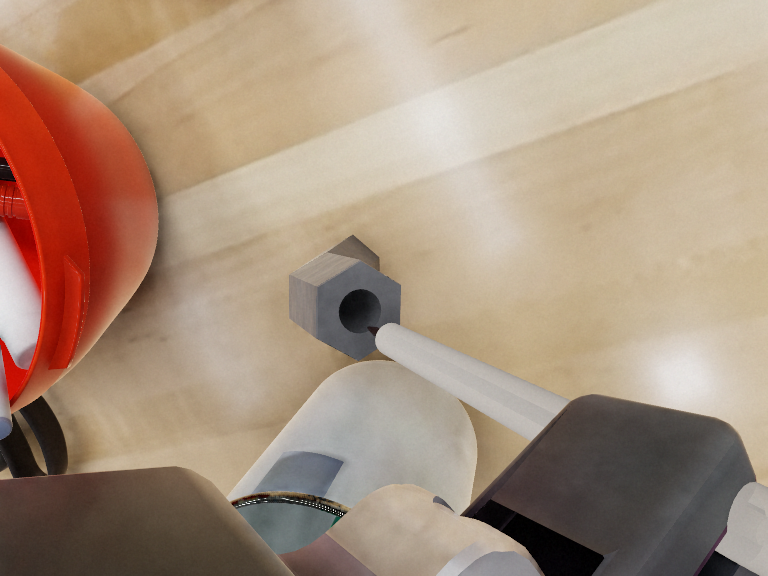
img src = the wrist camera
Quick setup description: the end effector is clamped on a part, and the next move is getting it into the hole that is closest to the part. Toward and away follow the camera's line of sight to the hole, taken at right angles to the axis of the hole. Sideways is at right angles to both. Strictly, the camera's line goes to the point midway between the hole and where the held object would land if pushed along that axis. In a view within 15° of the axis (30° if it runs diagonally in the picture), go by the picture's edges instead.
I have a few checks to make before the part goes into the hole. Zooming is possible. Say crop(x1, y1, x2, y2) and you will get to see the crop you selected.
crop(320, 280, 430, 390)
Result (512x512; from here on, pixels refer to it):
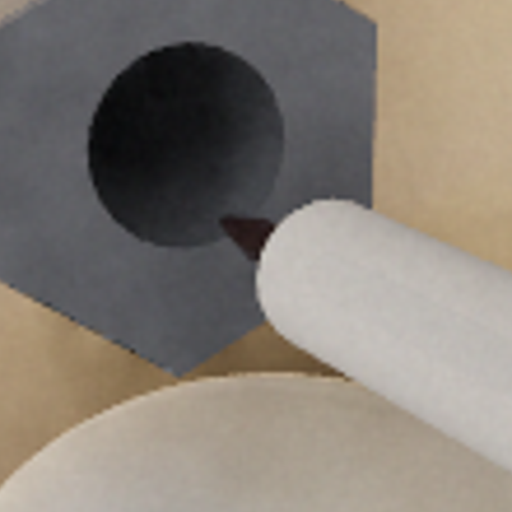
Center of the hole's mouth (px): (187, 146)
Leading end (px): (226, 222)
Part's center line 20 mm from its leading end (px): (358, 290)
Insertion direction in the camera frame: [-0.37, -0.12, 0.92]
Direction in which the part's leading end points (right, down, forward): [-0.37, -0.12, 0.92]
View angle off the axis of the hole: 21°
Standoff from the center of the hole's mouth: 5.5 mm
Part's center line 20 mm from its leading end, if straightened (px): (357, 290)
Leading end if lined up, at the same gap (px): (218, 160)
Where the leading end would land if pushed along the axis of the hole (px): (195, 205)
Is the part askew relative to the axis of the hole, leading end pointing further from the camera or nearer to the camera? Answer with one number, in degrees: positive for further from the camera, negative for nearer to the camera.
0
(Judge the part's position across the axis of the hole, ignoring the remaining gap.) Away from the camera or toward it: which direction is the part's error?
Away from the camera.
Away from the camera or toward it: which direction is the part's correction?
Toward the camera.
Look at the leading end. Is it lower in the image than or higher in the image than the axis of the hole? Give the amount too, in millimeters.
3.0 mm lower
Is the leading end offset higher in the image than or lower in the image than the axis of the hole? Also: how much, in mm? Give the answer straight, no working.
3.0 mm lower
